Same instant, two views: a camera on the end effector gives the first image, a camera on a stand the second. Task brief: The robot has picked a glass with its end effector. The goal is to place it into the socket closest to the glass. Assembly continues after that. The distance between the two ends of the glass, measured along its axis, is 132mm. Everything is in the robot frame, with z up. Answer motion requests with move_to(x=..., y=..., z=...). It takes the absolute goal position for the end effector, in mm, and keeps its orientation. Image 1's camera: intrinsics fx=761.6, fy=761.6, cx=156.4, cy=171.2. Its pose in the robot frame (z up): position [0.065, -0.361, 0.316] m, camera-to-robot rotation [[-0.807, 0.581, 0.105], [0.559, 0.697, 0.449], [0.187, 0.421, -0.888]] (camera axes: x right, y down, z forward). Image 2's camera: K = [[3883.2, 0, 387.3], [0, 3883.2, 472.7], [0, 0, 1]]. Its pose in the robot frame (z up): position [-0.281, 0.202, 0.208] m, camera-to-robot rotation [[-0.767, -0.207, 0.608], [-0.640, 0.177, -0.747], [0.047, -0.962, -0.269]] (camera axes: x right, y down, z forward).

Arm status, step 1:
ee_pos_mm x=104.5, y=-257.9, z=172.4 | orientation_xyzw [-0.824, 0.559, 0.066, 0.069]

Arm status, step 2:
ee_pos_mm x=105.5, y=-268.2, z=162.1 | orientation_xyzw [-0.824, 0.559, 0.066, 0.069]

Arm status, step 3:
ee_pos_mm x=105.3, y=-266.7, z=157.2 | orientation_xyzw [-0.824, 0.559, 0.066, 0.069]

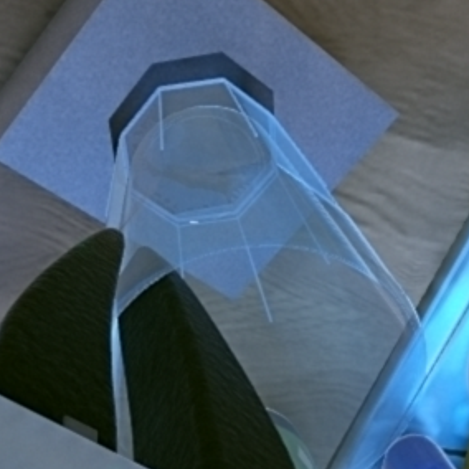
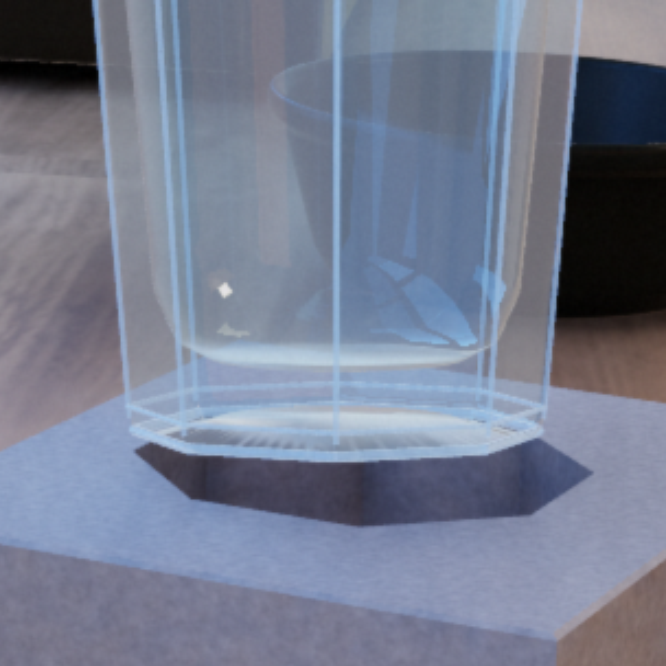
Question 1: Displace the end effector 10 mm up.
move_to(x=105.3, y=-266.7, z=167.2)

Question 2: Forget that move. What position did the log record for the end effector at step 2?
x=105.5, y=-268.2, z=162.1

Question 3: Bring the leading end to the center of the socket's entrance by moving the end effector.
move_to(x=103.3, y=-270.9, z=153.1)

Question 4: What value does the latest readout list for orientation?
[-0.824, 0.559, 0.066, 0.069]
